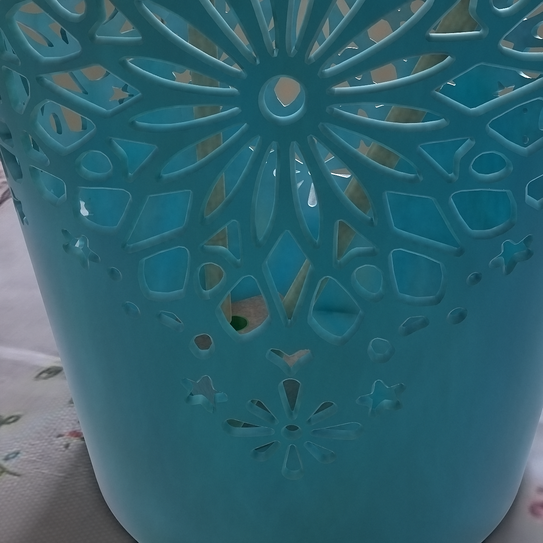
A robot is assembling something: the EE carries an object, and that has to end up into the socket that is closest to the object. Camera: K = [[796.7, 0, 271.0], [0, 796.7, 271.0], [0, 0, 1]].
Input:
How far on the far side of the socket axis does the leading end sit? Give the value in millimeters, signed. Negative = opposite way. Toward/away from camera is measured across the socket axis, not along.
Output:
-2
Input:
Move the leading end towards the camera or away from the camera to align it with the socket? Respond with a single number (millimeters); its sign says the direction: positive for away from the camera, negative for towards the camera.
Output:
2
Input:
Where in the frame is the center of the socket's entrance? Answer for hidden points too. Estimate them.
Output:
(233, 323)
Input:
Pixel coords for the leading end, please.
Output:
(220, 323)
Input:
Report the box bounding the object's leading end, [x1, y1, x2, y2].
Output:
[208, 317, 231, 329]
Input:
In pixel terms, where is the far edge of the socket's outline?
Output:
(232, 316)
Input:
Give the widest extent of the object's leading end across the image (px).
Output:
23 px
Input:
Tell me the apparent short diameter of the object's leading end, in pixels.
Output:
12 px
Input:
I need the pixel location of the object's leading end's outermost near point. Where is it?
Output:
(220, 329)
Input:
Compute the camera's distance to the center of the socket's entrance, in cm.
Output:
19.5 cm
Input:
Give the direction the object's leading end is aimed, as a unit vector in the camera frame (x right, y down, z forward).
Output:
[0.02, 0.87, 0.48]
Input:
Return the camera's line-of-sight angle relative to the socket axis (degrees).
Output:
58.2 deg
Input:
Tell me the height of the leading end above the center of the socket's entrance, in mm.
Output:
1 mm
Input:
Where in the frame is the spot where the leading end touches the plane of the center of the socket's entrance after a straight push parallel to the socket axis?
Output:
(220, 327)
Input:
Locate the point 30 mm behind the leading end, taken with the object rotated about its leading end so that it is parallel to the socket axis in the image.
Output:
(212, 209)
